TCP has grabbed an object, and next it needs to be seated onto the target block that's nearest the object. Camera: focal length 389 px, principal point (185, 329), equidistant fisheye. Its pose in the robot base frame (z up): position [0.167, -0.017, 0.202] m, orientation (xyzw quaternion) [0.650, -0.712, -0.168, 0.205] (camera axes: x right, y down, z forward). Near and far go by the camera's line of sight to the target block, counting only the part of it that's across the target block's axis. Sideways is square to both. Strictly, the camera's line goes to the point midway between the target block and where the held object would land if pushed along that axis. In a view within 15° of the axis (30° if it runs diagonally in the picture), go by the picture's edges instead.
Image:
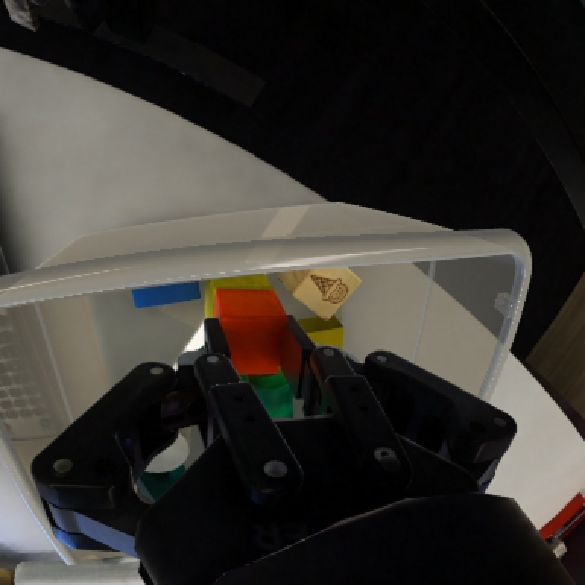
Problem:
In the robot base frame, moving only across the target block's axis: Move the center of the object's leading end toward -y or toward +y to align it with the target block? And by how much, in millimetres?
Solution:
1.0 mm -y
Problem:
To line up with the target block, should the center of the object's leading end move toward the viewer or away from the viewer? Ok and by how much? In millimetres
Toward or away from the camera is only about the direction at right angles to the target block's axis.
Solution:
2.2 mm away
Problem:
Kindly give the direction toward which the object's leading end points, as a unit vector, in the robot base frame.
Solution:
[0.01, -0.02, -1.00]
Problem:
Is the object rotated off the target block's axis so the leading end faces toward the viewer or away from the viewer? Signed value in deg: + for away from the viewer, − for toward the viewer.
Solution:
0
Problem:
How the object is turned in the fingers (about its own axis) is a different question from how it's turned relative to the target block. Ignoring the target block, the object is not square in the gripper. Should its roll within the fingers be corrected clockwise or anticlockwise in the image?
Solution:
Anticlockwise
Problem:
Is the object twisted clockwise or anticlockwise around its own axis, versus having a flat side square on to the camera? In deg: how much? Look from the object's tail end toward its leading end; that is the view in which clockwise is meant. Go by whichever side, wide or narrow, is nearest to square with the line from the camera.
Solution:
24 deg clockwise
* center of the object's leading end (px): (241, 315)
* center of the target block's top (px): (242, 315)
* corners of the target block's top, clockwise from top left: (212, 288), (274, 287), (268, 339), (210, 341)
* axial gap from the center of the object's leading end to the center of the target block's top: 4.2 mm
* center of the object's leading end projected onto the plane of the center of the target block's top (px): (240, 311)
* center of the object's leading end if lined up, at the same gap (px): (243, 319)
